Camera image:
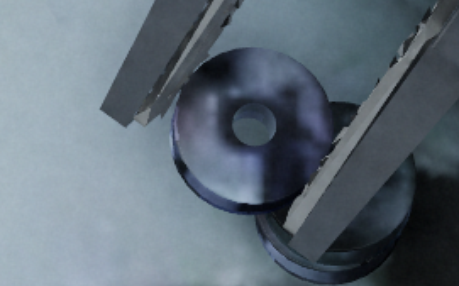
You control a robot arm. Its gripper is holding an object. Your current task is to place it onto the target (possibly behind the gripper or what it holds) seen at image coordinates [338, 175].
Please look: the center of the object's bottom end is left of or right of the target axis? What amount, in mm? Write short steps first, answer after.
Lower end at [247, 138], target at [338, 175]
Gap along the axis ≈ 2.3 mm
Pushed straight on, it lands at [248, 143]
Its miss has a component of 91.6 px left
Scale that way ≈ 7.13 px/mm
Offset = 91.6 / 7.13 = 12.8 mm
So: 12.8 mm left

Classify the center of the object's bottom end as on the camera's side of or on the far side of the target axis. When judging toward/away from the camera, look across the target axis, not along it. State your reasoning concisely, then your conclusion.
Lower end at [247, 138], target at [338, 175]
Gap along the axis ≈ 2.3 mm
Pushed straight on, it lands at [248, 143]
Its miss has a component of 29.5 px away from the camera
Scale that way ≈ 6.86 px/mm
Offset = 29.5 / 6.86 = 4.3 mm
So: Far side

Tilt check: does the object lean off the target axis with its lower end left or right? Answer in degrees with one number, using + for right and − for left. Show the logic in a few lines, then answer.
Lower end at [247, 138]
10 mm back along its center line: [255, 123]
If it were straight, that would be at [247, 118]
The difference has a component of 7.9 px right
At about 7.36 px/mm, that's 7.9 / 7.36 = 1.1 mm
Its top leans asin(1.1 / 10) = 6° that way, so its lower end points left
So: -6

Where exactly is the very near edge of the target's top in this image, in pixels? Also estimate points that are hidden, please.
[336, 252]

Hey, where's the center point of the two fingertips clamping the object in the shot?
[231, 156]

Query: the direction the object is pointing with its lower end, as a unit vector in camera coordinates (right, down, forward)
[-0.13, 0.17, 0.98]

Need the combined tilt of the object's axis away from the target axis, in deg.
7
